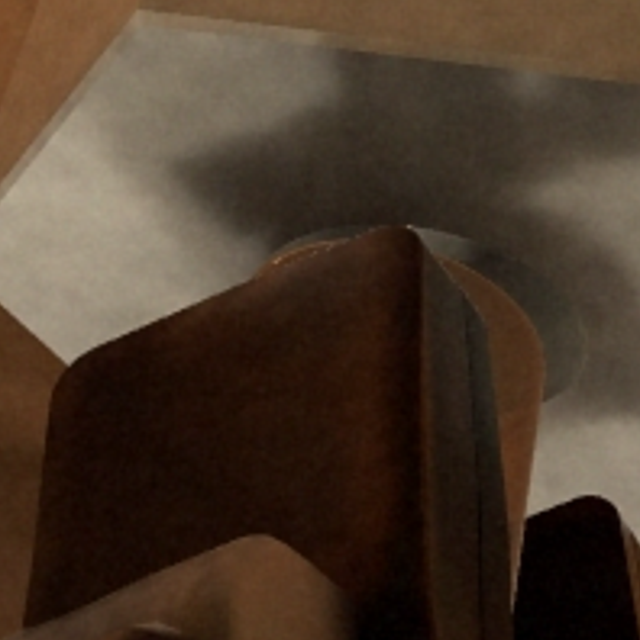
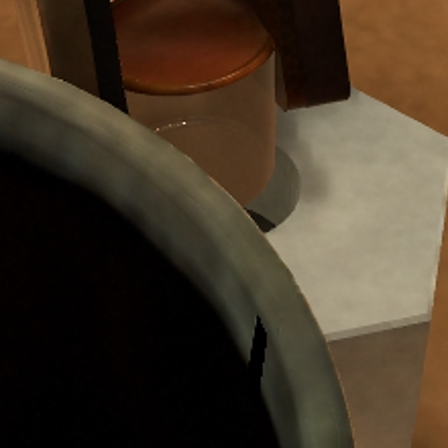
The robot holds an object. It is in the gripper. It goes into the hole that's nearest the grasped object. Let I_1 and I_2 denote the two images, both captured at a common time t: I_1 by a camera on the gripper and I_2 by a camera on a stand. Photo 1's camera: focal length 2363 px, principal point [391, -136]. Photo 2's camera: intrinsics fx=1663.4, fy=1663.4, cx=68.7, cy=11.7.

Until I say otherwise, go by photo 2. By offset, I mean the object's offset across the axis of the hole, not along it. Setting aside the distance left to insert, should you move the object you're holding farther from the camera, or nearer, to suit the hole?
Farther
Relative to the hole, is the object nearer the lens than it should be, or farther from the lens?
Nearer
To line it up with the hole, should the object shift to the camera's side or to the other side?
the other side
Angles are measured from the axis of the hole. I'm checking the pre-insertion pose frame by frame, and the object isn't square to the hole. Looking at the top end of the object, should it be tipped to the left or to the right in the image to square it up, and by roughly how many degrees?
To the right, about 6°
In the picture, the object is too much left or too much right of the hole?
Too much left
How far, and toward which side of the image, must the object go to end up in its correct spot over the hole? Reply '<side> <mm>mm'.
right 2.1mm
